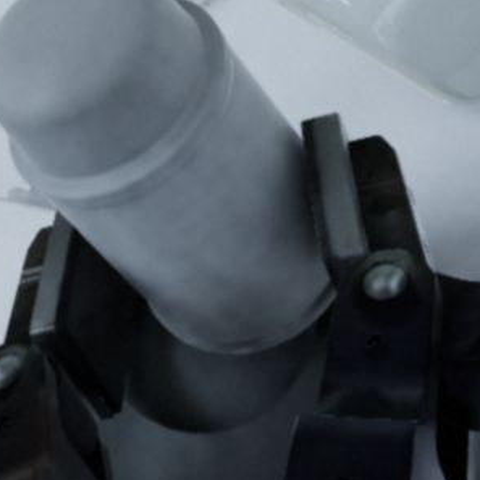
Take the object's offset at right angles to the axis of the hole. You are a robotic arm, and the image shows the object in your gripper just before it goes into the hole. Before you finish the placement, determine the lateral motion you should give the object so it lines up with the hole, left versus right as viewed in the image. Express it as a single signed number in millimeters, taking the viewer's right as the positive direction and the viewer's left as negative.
-11 mm
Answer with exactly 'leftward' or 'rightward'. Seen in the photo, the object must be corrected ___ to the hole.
leftward
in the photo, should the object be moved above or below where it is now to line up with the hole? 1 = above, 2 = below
2
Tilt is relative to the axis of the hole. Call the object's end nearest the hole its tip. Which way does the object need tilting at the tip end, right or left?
Left
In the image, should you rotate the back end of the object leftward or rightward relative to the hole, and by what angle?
Rightward, 3.2°
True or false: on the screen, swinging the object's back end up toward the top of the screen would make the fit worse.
True
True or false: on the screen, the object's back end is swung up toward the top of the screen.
True
